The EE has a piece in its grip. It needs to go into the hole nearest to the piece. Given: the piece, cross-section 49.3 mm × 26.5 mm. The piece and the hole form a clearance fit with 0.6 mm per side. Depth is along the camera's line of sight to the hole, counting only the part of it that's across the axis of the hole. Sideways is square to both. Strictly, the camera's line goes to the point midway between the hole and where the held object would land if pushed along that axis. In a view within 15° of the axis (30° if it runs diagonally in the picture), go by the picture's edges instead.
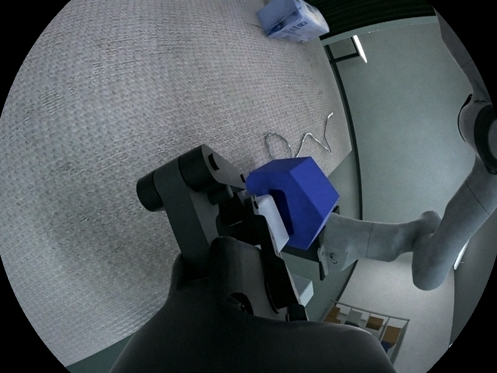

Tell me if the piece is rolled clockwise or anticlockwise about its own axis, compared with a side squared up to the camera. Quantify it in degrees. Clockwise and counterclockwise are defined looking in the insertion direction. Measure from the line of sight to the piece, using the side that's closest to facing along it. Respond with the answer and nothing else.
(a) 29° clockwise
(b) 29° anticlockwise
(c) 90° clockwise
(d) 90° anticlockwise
a

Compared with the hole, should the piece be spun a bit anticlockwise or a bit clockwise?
clockwise

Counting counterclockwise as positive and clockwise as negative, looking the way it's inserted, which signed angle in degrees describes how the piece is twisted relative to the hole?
11°

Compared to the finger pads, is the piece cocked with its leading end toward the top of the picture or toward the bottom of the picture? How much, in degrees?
Unclear from this view: probably between 12° up and 73° down. I'd look again from closer, or from another side.

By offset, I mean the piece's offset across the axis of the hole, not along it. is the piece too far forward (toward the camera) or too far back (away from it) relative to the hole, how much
too far back, 2.6 mm

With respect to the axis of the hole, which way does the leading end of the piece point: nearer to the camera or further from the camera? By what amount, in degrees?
10° further

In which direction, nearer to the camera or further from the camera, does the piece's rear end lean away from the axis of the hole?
Nearer

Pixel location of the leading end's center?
(269, 220)

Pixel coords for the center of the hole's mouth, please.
(278, 212)

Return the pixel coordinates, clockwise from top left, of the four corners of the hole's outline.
(260, 188), (283, 189), (294, 236), (273, 230)

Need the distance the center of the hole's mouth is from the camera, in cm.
17.2 cm

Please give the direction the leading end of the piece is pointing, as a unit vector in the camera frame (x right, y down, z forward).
[0.57, -0.36, 0.74]

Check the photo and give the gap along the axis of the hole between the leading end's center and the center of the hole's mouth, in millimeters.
11.4

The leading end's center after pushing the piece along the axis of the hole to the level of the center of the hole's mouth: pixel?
(276, 213)
